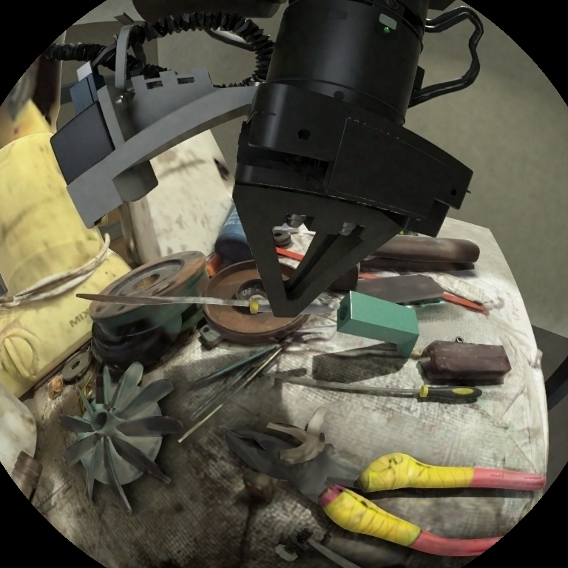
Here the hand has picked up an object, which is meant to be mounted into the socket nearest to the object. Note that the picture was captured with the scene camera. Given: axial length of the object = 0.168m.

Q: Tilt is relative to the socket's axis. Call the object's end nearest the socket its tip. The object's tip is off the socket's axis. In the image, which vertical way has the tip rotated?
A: Up
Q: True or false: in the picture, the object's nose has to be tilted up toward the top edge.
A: False
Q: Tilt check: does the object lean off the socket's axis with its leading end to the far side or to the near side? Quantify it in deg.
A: 6° to the far side
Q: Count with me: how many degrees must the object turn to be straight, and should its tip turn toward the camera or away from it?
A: 6 degrees, toward the camera.
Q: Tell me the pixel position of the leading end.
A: (338, 305)
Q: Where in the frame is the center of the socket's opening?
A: (343, 312)
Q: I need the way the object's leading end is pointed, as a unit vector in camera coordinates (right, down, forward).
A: [0.97, 0.03, 0.25]
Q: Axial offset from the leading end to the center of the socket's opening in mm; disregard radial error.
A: 3.7 mm
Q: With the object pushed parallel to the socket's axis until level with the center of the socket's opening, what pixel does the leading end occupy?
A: (344, 307)
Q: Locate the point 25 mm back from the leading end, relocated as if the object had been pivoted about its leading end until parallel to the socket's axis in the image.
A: (301, 295)
